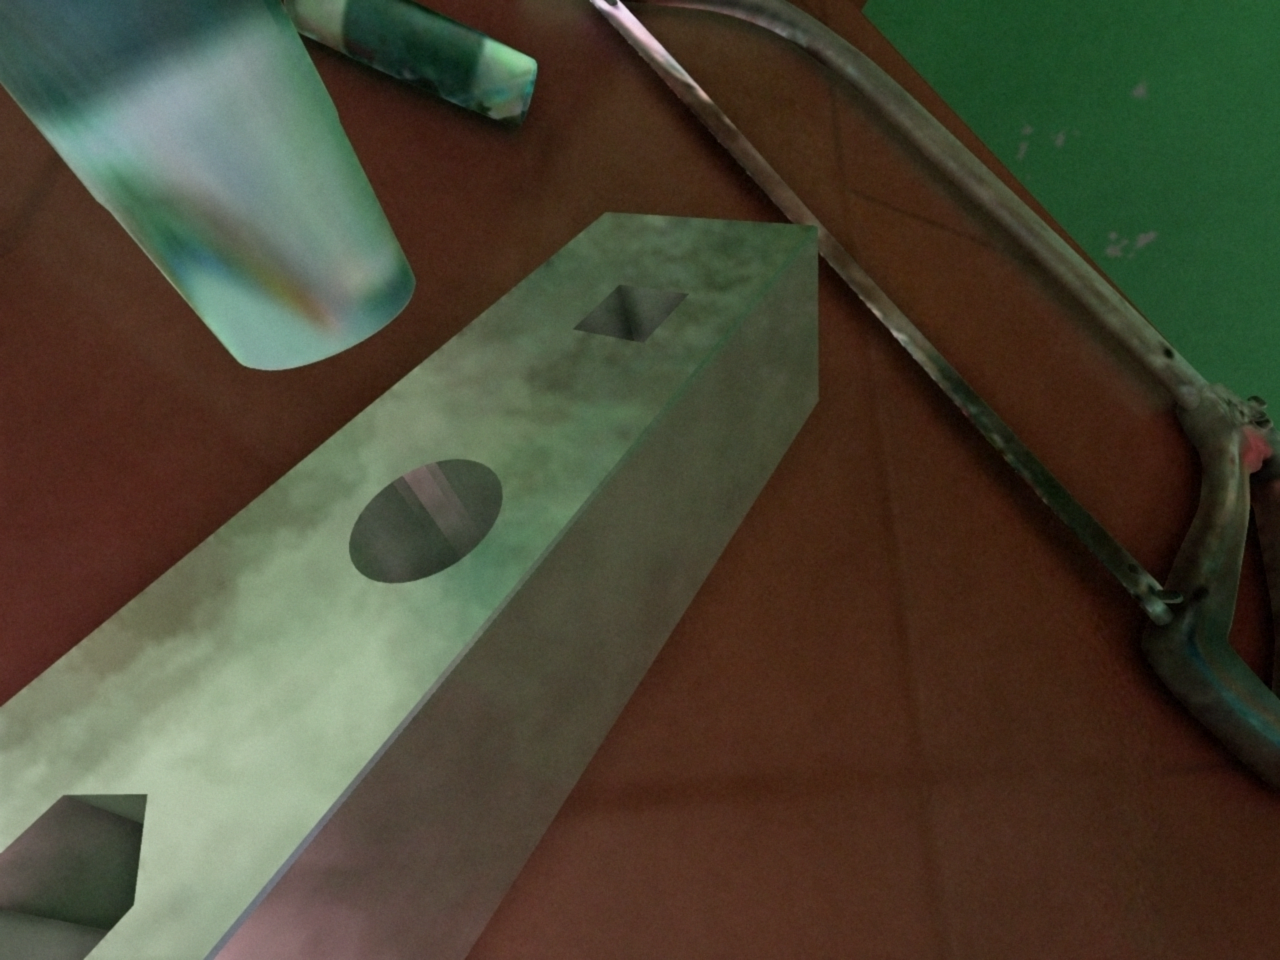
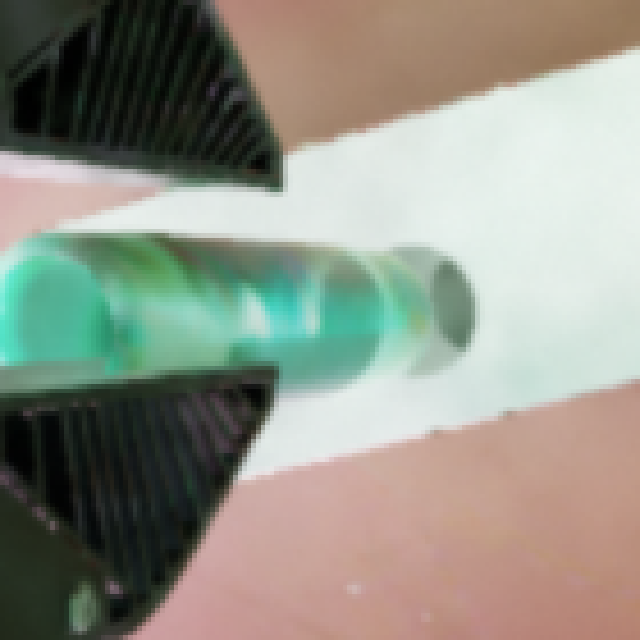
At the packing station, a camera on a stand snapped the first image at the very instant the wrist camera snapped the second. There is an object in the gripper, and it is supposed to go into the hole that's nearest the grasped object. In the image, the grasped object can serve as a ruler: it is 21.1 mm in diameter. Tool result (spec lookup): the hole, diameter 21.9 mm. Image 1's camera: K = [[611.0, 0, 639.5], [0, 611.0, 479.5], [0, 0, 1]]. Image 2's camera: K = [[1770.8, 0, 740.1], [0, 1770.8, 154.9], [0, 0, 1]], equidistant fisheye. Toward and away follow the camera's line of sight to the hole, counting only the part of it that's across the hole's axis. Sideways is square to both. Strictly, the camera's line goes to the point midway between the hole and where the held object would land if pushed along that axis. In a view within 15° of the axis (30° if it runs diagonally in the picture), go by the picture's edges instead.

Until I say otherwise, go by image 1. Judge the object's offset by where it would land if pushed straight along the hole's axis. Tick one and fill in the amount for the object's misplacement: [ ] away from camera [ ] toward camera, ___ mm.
Away from camera, 1 mm
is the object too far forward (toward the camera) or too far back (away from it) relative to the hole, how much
too far back, 1 mm
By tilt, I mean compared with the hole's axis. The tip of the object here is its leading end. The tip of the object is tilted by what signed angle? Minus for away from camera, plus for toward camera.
+3°
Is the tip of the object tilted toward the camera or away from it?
toward
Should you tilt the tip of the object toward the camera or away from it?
away
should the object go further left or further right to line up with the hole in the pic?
further left
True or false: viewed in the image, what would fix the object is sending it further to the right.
False
